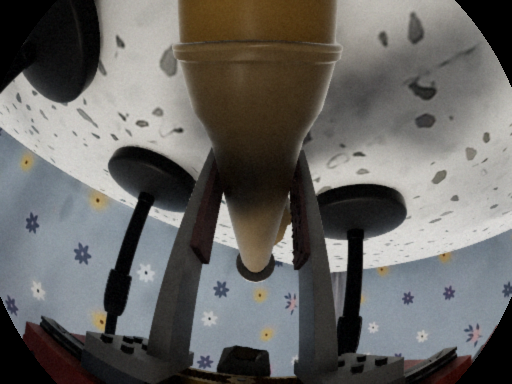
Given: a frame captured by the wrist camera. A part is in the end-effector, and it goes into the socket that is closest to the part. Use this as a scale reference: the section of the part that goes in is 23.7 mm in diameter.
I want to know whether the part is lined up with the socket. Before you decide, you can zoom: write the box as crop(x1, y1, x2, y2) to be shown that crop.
crop(210, 210, 310, 310)
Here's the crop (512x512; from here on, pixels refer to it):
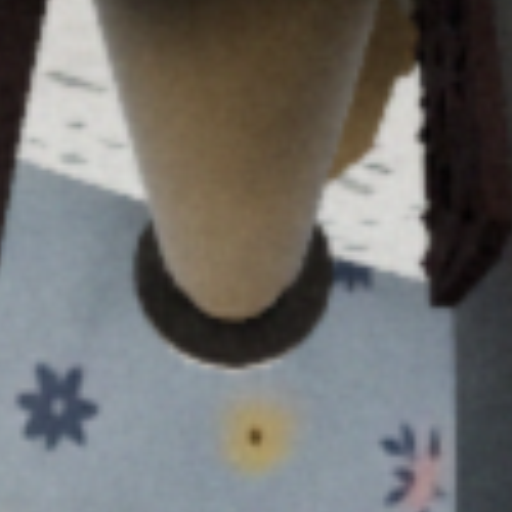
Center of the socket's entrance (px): (233, 270)
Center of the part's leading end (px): (233, 272)
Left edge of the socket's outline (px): (177, 269)
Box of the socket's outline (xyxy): [177, 216, 290, 325]
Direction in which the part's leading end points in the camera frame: [-0.01, 0.63, 0.78]
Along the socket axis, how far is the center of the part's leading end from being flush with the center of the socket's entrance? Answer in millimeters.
Hard to tell from nearly end-on: about 0 to 17 mm. A look from the side would settle it.
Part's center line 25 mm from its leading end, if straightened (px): (234, 253)
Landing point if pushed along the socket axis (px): (233, 273)
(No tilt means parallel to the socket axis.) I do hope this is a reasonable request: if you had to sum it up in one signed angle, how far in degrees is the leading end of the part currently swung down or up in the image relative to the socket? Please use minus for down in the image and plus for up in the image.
-9°
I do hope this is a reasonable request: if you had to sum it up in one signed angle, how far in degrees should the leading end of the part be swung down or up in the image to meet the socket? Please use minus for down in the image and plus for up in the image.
+9°
